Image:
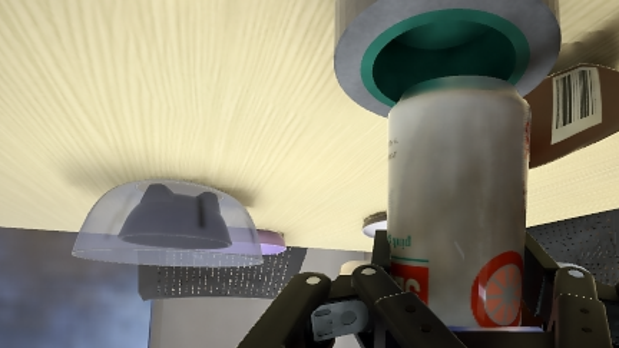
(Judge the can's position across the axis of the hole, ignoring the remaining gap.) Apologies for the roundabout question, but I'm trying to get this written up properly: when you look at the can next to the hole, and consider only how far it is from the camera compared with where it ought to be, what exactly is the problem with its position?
It's too close to the camera
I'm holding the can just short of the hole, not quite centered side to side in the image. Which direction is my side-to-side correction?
Leftward.
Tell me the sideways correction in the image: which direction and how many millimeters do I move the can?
Left, 6.1 mm
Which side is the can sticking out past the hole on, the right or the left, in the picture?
right
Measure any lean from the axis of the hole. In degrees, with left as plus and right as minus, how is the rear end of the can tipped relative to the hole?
+3°
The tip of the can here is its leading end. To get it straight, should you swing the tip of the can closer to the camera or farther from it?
farther
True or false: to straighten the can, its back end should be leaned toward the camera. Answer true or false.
true
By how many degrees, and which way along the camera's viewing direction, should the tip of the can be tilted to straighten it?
12° away from the camera
